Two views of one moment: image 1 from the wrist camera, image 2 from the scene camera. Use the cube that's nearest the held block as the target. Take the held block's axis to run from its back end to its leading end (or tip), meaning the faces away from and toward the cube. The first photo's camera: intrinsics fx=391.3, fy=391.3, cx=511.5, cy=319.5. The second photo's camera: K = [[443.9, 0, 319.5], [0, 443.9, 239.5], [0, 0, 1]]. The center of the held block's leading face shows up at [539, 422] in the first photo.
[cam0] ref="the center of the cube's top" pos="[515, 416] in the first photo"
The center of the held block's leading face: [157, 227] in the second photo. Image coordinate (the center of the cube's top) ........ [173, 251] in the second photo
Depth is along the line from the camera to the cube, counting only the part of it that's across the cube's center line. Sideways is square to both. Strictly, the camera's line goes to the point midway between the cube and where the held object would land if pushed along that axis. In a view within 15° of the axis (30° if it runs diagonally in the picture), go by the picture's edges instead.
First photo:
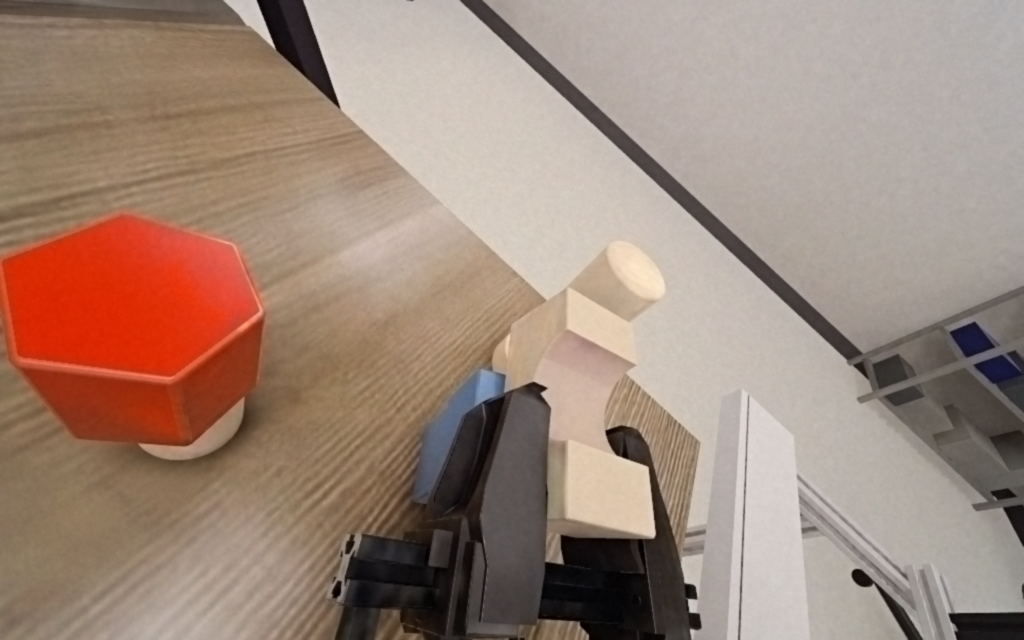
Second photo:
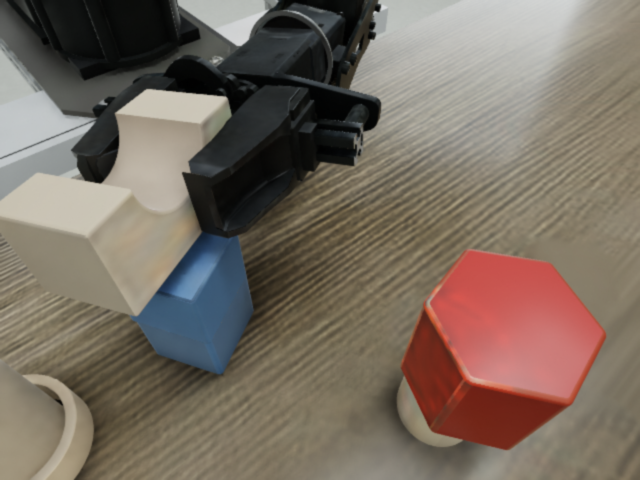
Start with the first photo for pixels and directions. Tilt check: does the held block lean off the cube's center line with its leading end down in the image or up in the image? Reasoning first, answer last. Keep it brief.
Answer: Leading end at [539, 422]
20 mm back along its center line: [585, 405]
If it were straight, that would be at [578, 396]
The difference has a component of 11.1 px down in the image
At about 3.69 px/mm, that's 11.1 / 3.69 = 3.0 mm
Its back end leans asin(3.0 / 20) = 9° that way, so its leading end points up in the image
=> Up

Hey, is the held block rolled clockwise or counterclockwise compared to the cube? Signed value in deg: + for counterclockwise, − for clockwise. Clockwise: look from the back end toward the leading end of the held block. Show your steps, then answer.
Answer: Across its leading end, its midline runs from [534, 530] to [543, 340]
Matched to the cube, that would run from [536, 530] to [541, 339]
So it's rolled about 1° clockwise
=> -1

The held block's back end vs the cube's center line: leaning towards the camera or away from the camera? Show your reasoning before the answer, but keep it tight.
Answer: If it were straight, the held block would be seen about 40° from end-on
It's seen about 43° from end-on
Its back end leans 43 - 40 = 3° away from the camera, so its leading end points towards the camera
=> Away

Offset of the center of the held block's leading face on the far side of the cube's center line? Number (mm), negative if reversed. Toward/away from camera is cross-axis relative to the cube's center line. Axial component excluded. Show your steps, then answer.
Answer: The first photo: leading end at [539, 422], cube at [515, 416]
The second photo: leading end at [157, 227], cube at [173, 251]
Let g be the gap along the axis, d the offset away from the first photo's camera, and s the offset downward in the first photo
s ≈ 5.5 mm
In the first photo it looks 5.2 mm out along the axis: 0.61 g + 0.79 d - 0.03 s = 5.2
In the second photo it looks -1.6 mm across the axis (right is positive): -1.0 d + 0.1 s = -1.6
Solving: g = 6.0 mm, d = 2.2 mm
=> +2.2

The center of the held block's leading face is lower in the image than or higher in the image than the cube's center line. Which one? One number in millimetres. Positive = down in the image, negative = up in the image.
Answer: +5.5

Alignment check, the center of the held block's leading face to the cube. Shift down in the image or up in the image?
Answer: Up
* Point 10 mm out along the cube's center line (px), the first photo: [532, 405]
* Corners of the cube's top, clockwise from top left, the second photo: [156, 205], [238, 227], [193, 305], [101, 277]
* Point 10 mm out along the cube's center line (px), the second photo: [164, 230]
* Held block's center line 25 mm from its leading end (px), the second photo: [126, 157]
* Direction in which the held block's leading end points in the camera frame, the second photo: [0.08, 0.72, 0.69]
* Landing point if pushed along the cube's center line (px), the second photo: [163, 240]
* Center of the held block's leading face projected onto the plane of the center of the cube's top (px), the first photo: [529, 428]

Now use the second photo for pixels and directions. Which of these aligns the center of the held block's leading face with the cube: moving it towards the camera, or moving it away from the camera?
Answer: Towards

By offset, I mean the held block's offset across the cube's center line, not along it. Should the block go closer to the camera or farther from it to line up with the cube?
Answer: Closer
